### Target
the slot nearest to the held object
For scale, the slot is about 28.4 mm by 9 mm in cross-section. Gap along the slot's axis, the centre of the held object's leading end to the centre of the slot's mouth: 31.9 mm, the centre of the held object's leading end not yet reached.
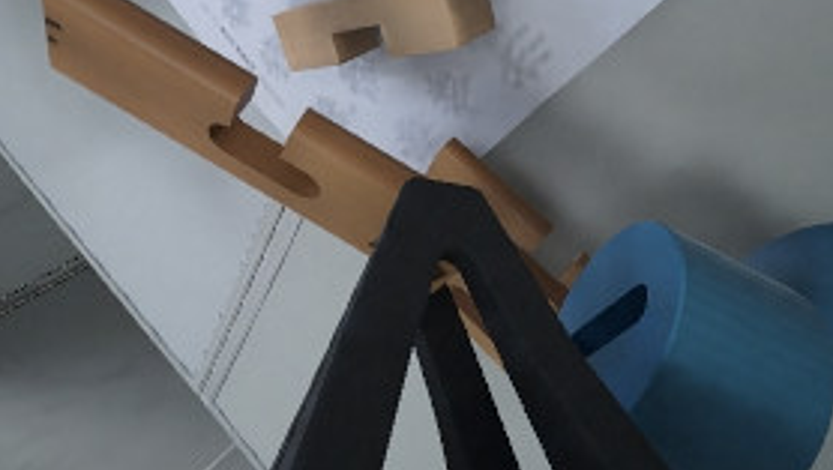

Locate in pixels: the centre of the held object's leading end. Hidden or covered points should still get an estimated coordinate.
(461, 257)
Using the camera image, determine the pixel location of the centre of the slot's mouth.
(602, 328)
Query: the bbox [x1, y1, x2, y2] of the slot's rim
[564, 283, 647, 368]
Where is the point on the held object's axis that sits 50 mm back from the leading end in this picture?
(244, 128)
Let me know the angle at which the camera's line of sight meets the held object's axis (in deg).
78 degrees
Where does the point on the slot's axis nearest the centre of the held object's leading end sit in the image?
(461, 256)
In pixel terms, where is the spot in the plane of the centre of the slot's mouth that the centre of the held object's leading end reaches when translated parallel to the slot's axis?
(602, 329)
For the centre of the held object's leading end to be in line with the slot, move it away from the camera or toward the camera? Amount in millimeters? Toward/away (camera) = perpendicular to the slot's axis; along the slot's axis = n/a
away, 0.2 mm
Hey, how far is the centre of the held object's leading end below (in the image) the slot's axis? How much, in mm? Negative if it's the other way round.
+0.3
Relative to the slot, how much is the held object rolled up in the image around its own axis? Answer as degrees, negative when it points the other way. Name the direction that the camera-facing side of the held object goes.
-8
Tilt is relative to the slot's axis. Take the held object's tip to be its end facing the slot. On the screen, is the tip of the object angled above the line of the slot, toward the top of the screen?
No
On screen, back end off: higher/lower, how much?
Higher, 4°
